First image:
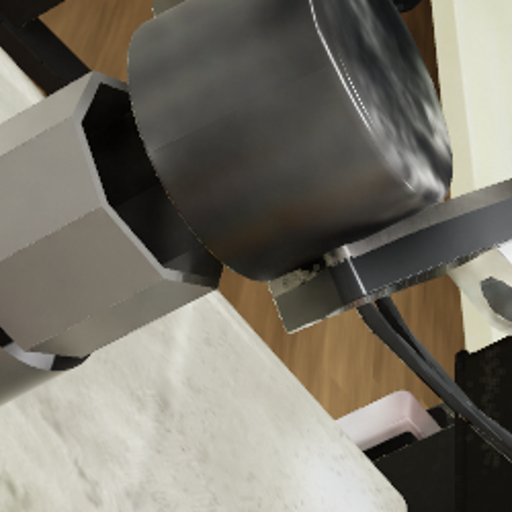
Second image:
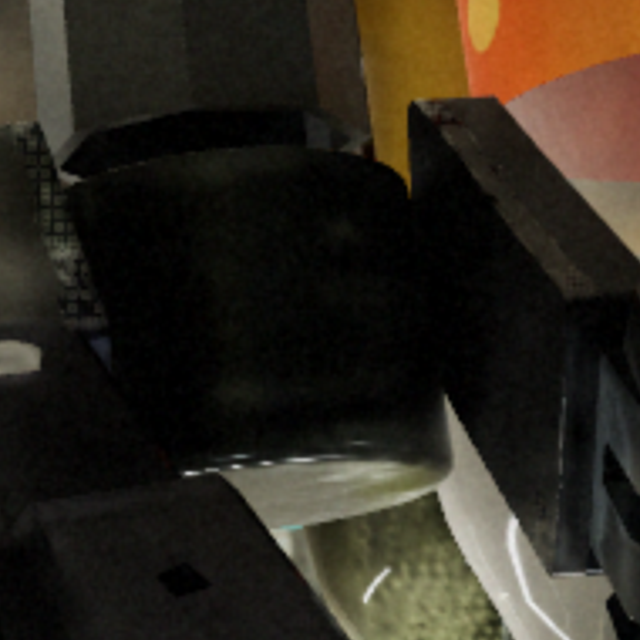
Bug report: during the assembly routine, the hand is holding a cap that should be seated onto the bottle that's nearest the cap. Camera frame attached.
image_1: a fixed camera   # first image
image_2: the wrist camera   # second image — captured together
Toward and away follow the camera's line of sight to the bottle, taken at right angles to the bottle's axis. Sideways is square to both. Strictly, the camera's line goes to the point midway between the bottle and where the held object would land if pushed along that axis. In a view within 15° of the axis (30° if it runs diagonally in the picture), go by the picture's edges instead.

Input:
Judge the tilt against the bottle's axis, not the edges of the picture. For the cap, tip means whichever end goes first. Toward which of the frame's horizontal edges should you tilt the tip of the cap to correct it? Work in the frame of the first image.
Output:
Toward the bottom edge
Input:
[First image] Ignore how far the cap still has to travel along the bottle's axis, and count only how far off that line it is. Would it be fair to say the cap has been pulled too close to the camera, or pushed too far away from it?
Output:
pushed
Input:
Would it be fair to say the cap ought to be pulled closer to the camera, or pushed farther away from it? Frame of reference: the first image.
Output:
pulled
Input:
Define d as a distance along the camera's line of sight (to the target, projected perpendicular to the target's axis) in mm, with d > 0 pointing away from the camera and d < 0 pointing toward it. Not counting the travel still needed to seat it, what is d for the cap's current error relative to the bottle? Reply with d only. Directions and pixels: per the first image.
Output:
3.7
